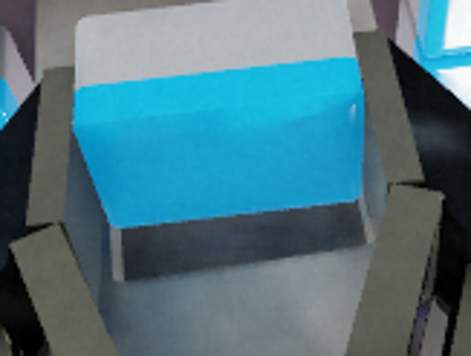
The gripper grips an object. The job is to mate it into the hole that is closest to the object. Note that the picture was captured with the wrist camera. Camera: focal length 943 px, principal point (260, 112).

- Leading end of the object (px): (231, 163)
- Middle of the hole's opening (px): (235, 201)
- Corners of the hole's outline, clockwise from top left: (107, 161), (349, 125), (374, 245), (112, 284)
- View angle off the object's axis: 34°
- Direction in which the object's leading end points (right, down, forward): [0.07, 0.60, 0.80]
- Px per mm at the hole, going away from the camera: 4.2
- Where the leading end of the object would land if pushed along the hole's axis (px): (232, 168)
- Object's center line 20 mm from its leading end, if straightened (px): (221, 111)
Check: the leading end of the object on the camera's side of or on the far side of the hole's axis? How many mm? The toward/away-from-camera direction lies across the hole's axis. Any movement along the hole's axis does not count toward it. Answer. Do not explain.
7.9 mm to the far side
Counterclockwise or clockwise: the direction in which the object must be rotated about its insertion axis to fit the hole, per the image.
counterclockwise
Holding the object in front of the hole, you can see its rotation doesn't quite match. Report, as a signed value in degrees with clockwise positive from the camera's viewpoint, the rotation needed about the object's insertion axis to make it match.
-2 degrees
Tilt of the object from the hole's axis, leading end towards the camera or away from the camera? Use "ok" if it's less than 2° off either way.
Towards
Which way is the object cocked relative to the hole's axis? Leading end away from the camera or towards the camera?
Towards
